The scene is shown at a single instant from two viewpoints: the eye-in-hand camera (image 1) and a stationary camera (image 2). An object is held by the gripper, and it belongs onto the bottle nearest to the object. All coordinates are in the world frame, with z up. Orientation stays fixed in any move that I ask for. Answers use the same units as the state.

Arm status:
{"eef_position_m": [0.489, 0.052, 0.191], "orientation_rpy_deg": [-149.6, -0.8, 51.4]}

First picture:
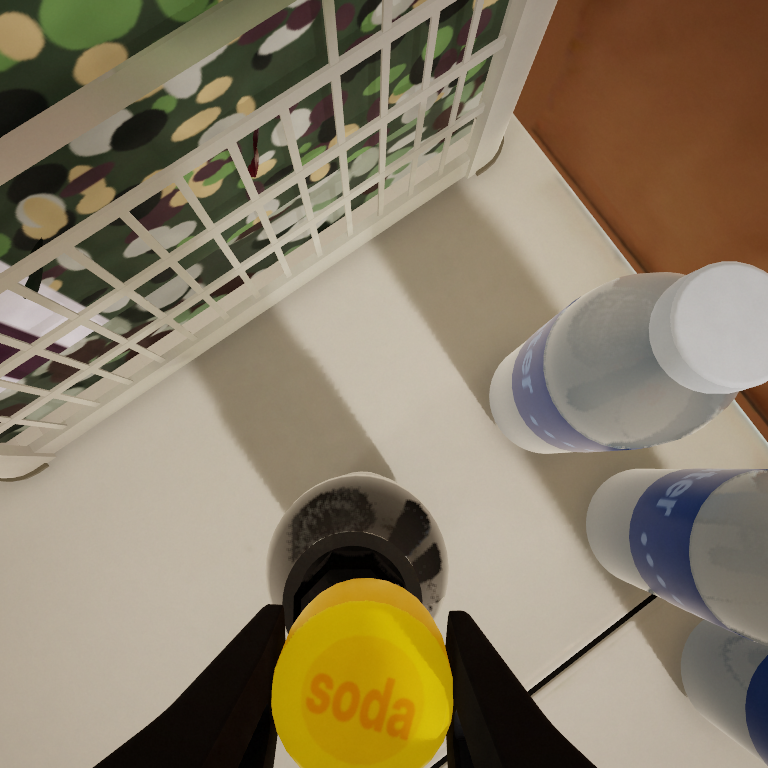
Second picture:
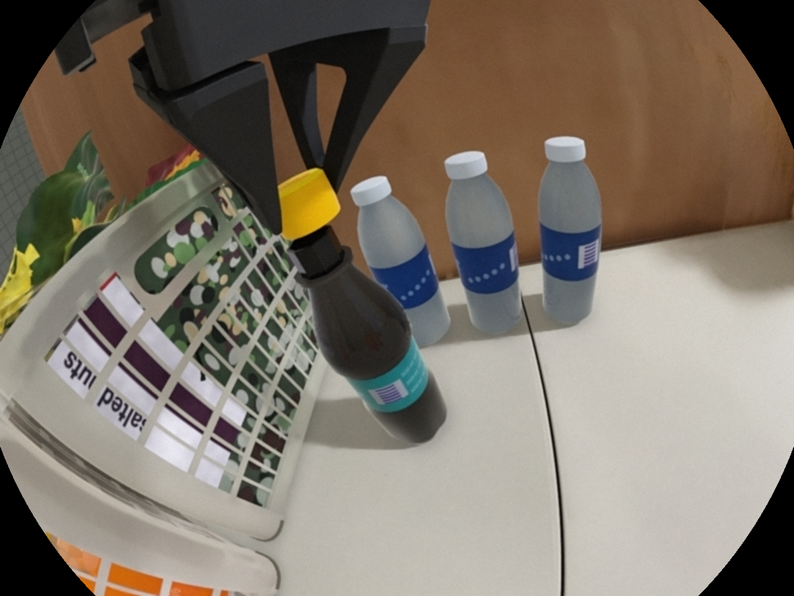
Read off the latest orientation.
[-149.6, -0.8, 51.4]

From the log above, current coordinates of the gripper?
[0.489, 0.052, 0.191]
